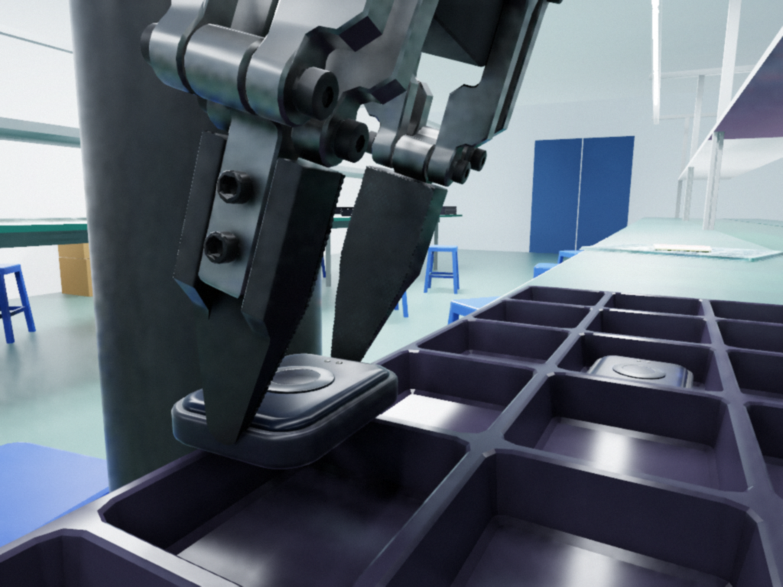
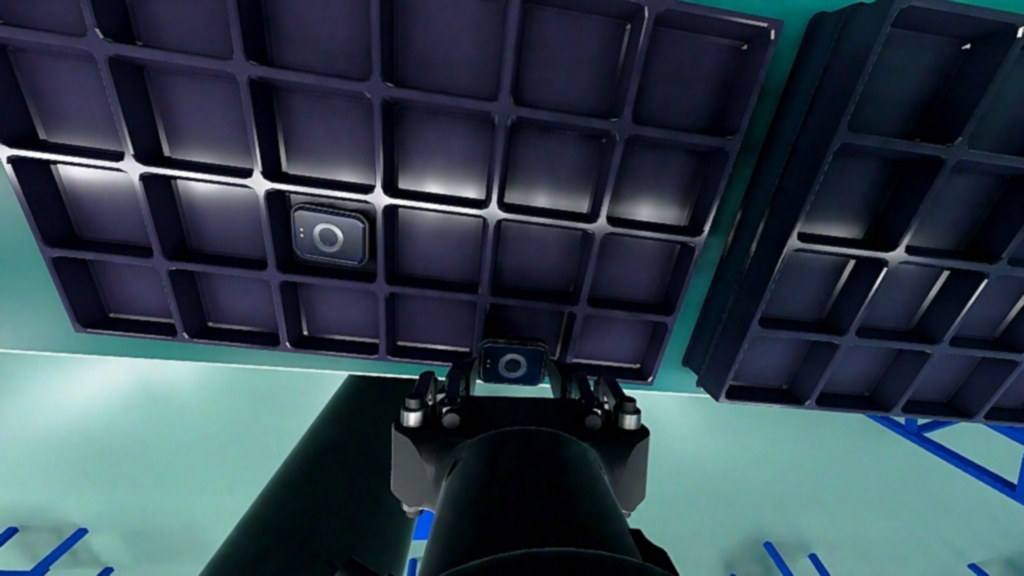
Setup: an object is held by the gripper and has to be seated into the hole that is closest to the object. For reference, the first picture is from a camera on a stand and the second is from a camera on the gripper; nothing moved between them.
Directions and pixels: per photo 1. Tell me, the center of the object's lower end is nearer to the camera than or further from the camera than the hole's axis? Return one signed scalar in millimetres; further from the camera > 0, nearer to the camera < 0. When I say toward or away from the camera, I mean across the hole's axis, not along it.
15
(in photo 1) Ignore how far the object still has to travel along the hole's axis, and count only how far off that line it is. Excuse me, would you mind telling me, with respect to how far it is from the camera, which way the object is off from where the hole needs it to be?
Too far from the camera
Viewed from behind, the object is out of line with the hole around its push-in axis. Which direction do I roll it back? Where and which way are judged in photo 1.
Clockwise
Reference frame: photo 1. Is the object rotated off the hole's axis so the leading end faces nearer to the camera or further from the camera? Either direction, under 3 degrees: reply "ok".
ok
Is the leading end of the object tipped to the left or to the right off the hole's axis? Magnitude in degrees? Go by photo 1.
0.1 degrees right
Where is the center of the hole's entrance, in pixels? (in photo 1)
(308, 472)
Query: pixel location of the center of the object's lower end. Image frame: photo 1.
(295, 417)
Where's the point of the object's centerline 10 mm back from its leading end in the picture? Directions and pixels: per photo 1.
(294, 379)
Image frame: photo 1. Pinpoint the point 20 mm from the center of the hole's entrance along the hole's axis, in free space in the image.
(306, 388)
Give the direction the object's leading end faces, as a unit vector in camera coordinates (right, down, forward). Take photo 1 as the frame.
[-0.01, 0.99, 0.16]
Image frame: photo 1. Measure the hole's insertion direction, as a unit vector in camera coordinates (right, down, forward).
[-0.01, 0.99, 0.16]
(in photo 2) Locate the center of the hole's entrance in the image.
(527, 340)
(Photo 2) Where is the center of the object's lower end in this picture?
(512, 357)
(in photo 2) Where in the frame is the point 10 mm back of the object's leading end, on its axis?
(512, 365)
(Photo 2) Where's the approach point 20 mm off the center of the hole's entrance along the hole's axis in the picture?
(529, 355)
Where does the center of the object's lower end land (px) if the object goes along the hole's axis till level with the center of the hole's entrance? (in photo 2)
(512, 352)
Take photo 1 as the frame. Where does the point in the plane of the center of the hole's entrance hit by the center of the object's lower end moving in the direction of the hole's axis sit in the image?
(295, 444)
